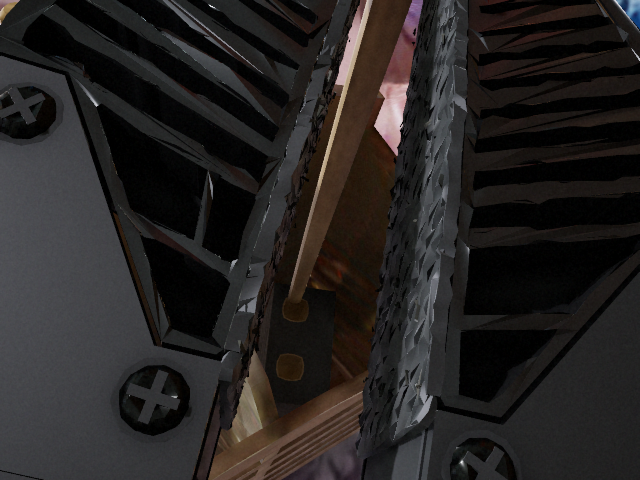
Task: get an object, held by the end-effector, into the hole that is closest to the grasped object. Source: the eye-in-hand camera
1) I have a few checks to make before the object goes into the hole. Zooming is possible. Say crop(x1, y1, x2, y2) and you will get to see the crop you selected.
crop(240, 250, 340, 350)
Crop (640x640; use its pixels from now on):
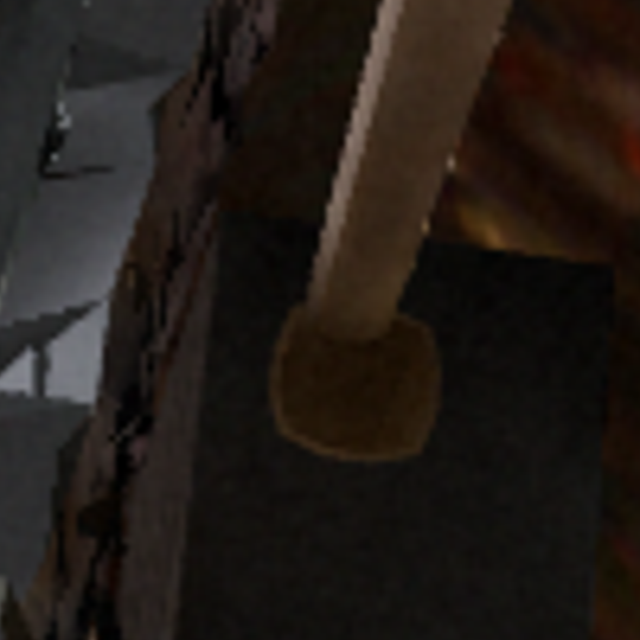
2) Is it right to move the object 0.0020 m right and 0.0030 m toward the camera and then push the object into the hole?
Not yet. Swing the object's rear end 10° away from the camera, pivoting on its lower end. Then make that move, and push it straight in.
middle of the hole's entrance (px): [355, 379]
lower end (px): [350, 302]
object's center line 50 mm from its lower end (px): [429, 53]
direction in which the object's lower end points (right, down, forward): [-0.11, 0.32, 0.94]
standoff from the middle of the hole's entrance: 0.0034 m
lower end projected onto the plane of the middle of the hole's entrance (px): [342, 325]
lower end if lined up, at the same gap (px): [364, 358]
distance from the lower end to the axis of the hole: 0.0036 m
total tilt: 10°
